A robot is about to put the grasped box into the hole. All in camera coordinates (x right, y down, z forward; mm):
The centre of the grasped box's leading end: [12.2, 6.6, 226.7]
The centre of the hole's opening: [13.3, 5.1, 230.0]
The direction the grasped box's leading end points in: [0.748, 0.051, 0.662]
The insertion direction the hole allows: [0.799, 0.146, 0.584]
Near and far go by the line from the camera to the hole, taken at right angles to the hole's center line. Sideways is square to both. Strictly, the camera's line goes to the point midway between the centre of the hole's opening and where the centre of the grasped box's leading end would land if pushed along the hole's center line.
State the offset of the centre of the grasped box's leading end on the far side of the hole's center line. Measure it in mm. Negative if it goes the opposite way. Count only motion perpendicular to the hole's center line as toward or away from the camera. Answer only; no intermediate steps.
-2.1
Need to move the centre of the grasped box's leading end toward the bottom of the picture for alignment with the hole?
no
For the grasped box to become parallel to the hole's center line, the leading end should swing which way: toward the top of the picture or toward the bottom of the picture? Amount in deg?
5 degrees down
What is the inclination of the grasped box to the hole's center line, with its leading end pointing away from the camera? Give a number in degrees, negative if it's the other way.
6
